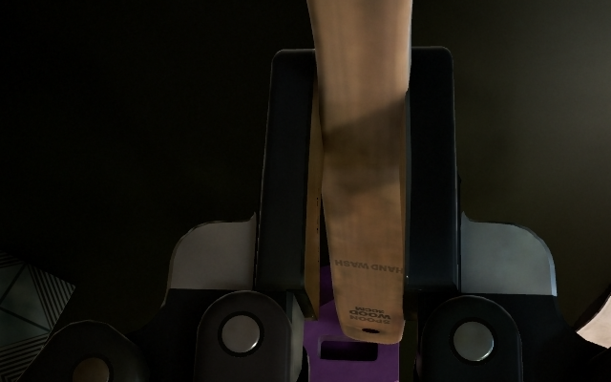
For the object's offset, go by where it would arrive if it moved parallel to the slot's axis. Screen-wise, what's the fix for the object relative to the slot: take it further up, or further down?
Take it further down on the screen.
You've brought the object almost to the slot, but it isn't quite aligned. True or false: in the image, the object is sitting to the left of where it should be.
False
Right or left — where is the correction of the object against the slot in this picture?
Left
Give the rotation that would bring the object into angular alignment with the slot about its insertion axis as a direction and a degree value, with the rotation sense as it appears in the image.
anticlockwise 6 deg
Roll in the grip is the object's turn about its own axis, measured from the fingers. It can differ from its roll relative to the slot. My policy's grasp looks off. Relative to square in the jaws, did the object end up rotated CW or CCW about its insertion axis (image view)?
CW
